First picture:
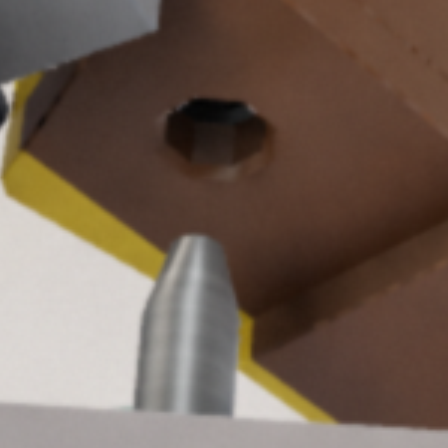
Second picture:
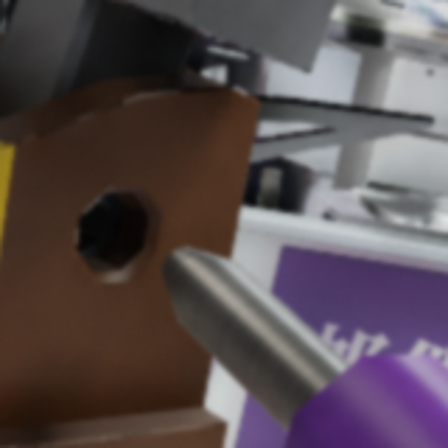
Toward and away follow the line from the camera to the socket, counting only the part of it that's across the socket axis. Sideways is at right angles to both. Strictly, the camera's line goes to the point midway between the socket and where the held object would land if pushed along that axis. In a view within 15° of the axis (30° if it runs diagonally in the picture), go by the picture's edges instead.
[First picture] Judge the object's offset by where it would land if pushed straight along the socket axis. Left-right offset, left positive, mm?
0.7 mm
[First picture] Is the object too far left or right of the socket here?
left
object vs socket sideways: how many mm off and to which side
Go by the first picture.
0.7 mm, left
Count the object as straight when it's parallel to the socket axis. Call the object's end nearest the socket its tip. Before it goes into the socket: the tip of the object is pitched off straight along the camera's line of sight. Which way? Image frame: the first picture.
Toward the lens
